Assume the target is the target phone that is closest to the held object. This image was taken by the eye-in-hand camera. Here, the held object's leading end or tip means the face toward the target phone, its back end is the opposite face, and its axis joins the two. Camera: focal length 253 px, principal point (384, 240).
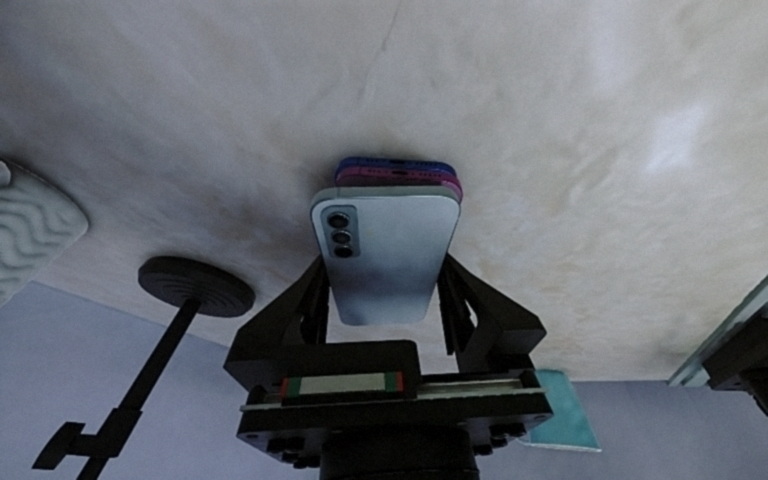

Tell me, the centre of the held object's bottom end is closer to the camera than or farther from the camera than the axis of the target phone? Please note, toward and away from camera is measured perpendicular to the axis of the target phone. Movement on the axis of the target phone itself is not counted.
Closer
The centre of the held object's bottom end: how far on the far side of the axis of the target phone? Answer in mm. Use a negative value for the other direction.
-7.8
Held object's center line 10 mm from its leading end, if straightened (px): (382, 285)
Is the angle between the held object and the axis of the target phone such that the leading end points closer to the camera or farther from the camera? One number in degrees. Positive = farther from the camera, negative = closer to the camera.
0.8
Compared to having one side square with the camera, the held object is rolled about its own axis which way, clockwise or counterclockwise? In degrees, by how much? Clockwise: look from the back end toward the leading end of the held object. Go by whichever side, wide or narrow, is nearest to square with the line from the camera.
Clockwise, 2.6°
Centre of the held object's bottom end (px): (383, 272)
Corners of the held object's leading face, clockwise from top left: (306, 186), (463, 183), (421, 315), (342, 318)
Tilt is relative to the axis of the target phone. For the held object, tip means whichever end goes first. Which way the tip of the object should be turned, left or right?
It should be turned to the right.
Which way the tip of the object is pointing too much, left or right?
It points too much to the left.
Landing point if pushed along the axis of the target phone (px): (385, 252)
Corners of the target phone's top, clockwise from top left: (330, 172), (468, 182), (426, 305), (352, 299)
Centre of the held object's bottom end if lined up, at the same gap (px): (391, 279)
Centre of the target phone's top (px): (392, 258)
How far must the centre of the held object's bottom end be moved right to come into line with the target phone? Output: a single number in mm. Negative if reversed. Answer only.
5.6
